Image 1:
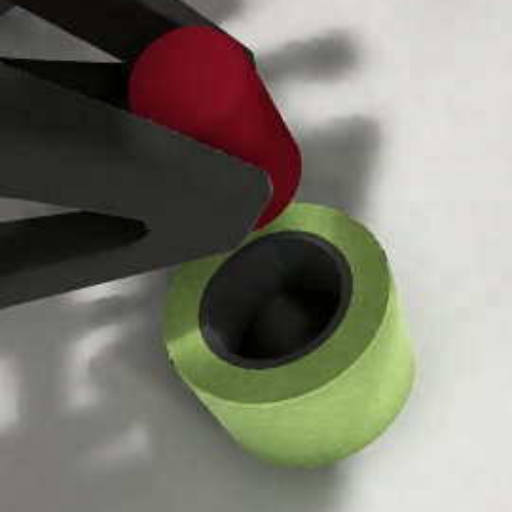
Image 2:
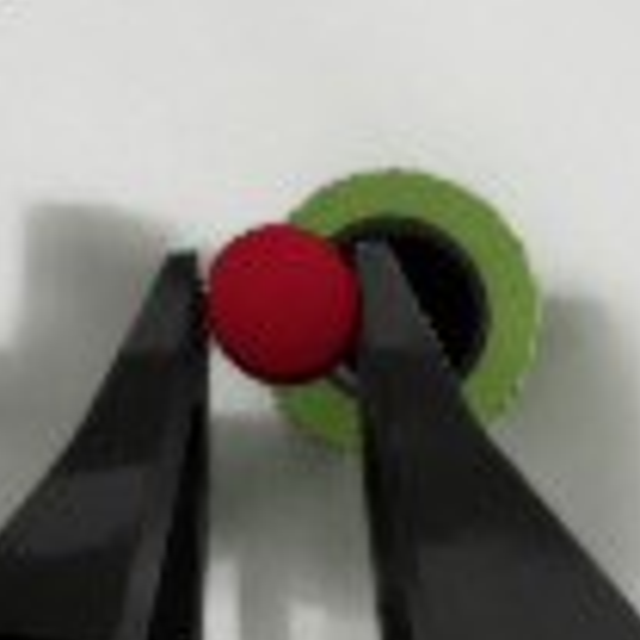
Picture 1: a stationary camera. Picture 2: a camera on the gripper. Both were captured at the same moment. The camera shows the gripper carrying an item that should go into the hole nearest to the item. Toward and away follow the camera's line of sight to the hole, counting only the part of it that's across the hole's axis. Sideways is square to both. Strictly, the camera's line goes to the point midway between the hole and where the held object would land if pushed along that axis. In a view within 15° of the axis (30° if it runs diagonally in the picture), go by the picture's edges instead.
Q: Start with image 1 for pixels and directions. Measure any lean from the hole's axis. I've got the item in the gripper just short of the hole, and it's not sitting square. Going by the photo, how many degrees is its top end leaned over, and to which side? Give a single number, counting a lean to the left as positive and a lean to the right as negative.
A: 5.6°
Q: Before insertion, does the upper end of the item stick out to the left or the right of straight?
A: left
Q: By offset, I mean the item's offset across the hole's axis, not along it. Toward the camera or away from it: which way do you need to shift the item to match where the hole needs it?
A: Toward
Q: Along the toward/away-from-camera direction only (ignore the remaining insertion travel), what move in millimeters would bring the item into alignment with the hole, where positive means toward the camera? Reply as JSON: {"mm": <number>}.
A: {"mm": 10.4}
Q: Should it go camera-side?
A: Yes.
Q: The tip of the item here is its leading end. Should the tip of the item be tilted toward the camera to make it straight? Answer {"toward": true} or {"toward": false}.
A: {"toward": true}
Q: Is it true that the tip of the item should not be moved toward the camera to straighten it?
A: No
